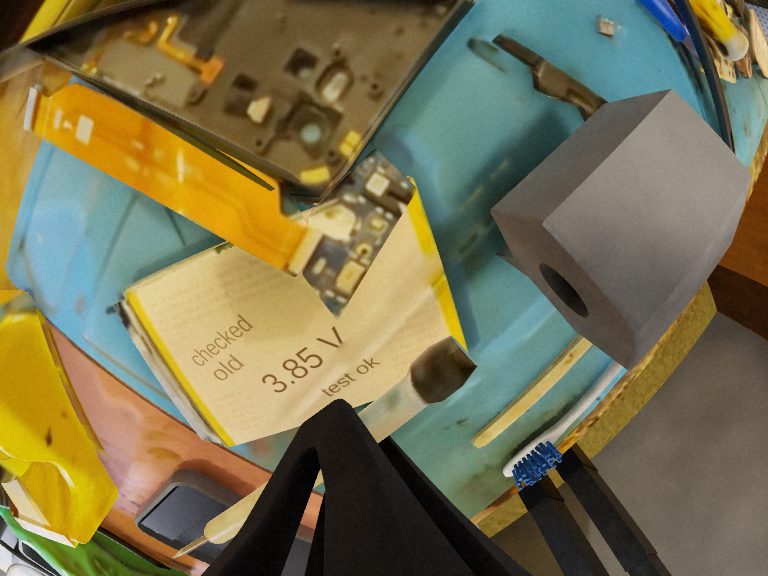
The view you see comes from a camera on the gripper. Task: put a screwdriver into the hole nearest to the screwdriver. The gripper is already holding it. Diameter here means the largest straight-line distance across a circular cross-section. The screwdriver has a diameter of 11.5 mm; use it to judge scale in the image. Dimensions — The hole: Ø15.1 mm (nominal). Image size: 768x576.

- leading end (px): (464, 350)
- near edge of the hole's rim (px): (570, 285)
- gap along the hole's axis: 24.1 mm
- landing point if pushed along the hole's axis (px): (546, 275)

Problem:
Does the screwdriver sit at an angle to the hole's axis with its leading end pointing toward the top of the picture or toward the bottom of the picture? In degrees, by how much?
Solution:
0°

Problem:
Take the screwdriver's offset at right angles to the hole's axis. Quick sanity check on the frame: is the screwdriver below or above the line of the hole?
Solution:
Above

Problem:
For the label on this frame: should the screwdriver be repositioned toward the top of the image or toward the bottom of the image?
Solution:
Bottom
